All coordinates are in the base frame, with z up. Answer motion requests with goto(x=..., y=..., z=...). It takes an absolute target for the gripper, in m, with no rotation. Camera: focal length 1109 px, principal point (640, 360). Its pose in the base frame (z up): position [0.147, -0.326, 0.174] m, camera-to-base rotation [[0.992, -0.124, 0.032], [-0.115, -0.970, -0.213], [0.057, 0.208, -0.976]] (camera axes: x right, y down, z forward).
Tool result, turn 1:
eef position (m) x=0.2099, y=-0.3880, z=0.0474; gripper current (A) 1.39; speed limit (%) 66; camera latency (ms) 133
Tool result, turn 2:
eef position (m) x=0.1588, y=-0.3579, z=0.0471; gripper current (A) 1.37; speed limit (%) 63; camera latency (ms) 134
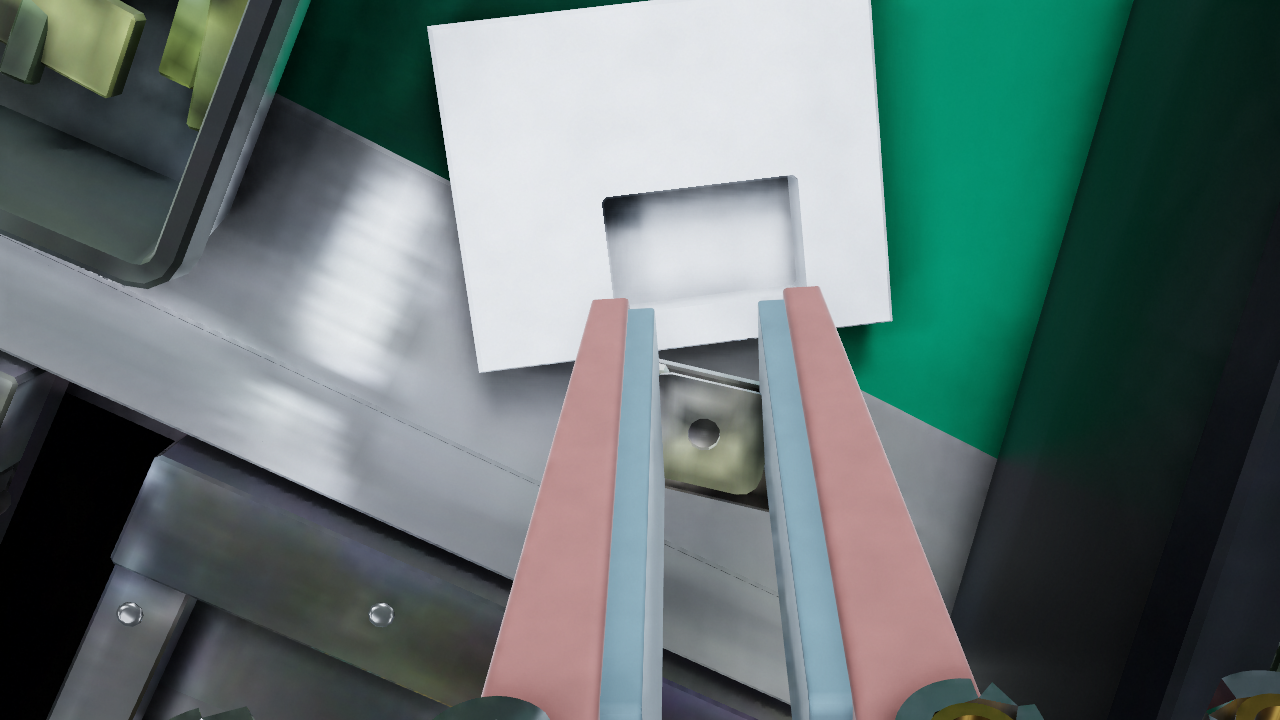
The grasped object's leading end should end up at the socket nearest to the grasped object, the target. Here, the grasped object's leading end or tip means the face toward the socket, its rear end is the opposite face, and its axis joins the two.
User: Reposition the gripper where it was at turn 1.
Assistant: goto(x=0.2099, y=-0.3880, z=0.0474)
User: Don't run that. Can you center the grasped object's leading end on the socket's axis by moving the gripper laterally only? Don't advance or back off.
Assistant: goto(x=0.1652, y=-0.3375, z=0.0471)
